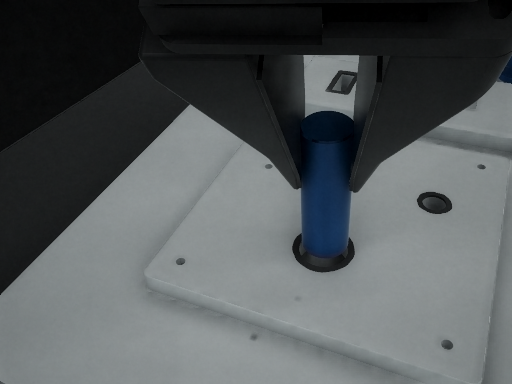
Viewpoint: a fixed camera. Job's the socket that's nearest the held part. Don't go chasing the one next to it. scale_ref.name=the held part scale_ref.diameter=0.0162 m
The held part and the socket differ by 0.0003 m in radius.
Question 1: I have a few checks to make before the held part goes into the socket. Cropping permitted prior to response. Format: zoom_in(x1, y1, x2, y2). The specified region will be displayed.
zoom_in(220, 110, 440, 330)
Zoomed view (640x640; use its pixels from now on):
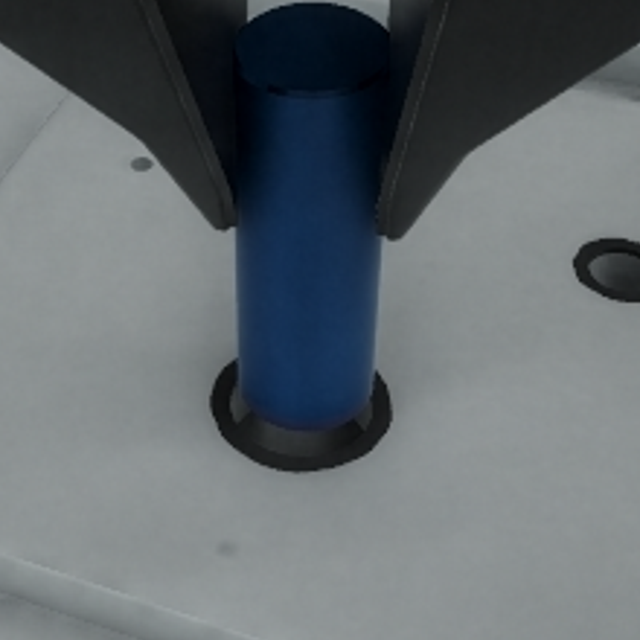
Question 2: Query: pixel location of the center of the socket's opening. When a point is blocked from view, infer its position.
(301, 403)
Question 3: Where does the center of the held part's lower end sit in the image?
(305, 383)
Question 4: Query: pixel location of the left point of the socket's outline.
(229, 399)
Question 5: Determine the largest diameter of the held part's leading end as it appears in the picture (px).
135
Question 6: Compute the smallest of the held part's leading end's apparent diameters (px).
99
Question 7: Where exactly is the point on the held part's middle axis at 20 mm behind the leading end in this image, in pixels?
(307, 263)
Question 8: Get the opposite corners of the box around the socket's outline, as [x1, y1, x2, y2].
[230, 353, 372, 456]
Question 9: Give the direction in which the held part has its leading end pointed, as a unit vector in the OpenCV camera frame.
[0.08, 0.73, 0.68]
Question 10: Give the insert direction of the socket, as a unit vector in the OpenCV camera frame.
[0.06, 0.76, 0.64]
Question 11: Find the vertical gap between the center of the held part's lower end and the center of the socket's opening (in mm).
2.6
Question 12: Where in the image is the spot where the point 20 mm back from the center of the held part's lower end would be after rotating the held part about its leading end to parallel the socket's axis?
(310, 258)
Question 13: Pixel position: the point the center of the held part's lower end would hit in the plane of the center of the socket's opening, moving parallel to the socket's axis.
(304, 398)
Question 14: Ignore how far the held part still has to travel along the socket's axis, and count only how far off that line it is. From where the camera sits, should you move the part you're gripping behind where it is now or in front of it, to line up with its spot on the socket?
In front
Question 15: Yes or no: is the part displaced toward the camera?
No
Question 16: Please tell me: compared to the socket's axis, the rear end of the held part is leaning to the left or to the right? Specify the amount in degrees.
0.8° left
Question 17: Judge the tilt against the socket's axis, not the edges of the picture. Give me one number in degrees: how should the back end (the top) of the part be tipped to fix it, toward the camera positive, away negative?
-2.6°
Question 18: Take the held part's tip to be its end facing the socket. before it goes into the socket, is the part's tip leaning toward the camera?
no
